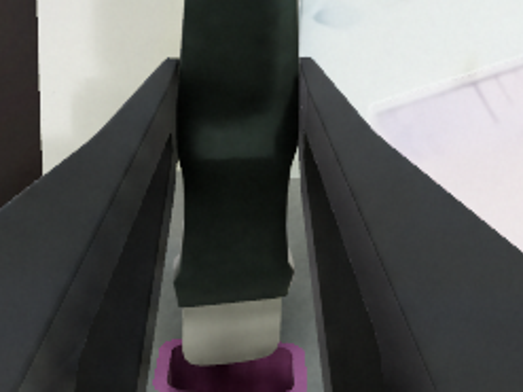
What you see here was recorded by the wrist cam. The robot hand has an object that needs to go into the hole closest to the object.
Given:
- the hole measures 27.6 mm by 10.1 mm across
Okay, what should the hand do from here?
Roll the object 8° clockwise, as seen from its back end. Then push it straight in.

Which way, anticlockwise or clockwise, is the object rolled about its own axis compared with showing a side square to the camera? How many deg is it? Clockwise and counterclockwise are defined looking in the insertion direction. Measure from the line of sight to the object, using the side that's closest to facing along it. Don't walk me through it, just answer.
6° anticlockwise

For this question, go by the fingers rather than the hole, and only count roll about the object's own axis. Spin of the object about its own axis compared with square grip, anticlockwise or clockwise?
anticlockwise
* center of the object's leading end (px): (231, 362)
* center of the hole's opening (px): (231, 367)
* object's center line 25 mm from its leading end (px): (234, 257)
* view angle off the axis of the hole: 40°
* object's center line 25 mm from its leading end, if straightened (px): (235, 258)
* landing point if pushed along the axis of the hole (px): (231, 369)
